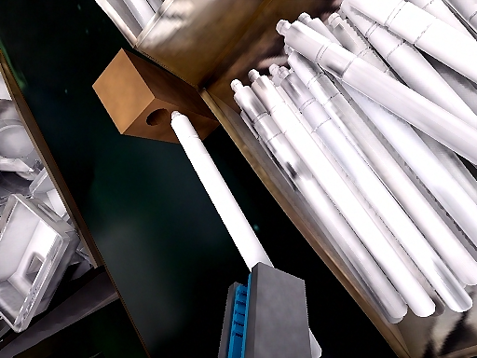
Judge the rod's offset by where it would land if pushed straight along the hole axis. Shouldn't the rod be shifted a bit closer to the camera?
Yes
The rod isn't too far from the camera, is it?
Yes, it is.
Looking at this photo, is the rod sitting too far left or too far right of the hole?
It's sitting too far right.
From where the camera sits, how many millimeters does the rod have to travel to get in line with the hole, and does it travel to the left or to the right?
10.6 mm, to the left
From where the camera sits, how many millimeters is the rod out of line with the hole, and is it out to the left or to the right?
10.6 mm, to the right
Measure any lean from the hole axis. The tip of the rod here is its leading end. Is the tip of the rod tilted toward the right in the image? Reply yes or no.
yes
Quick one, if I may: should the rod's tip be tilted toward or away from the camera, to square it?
Toward
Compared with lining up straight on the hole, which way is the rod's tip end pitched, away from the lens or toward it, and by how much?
Away from the lens, 16°
